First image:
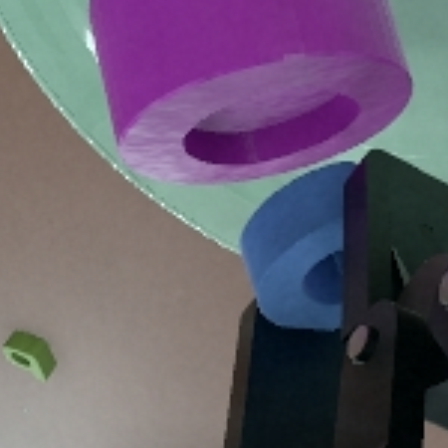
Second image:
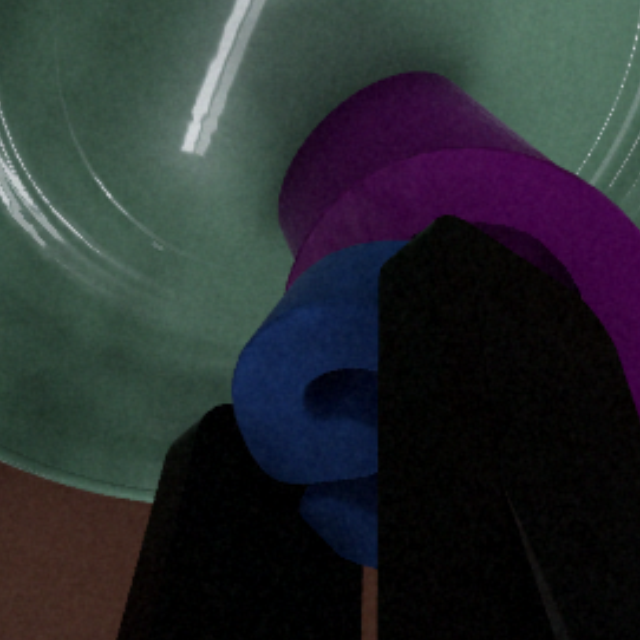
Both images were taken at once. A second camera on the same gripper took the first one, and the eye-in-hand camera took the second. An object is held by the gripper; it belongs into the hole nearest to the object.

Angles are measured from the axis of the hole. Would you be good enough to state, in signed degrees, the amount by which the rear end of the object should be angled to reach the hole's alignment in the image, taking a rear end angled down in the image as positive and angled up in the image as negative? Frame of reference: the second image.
-21.8°
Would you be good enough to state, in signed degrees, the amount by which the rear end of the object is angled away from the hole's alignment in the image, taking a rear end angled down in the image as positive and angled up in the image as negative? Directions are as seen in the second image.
+21.8°
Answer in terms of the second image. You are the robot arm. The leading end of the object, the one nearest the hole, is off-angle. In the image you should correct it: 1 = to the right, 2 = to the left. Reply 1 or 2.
2
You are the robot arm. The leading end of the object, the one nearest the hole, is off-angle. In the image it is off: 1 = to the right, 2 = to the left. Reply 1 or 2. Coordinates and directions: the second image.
1
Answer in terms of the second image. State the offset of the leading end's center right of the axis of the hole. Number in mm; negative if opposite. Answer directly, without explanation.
-4.7
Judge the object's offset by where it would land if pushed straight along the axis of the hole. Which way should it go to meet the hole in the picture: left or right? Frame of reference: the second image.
Right
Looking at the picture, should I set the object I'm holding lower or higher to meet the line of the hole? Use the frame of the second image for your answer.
lower
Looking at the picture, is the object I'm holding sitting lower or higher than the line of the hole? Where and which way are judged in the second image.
higher
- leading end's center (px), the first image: (322,225)
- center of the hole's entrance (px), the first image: (269,129)
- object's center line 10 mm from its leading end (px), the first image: (339,268)
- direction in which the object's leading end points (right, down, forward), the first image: [-0.32, -0.78, 0.54]
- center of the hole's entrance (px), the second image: (470,346)
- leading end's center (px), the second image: (416,369)
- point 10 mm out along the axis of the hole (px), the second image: (465,368)
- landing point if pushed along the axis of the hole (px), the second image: (434,328)
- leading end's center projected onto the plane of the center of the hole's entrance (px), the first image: (296,126)
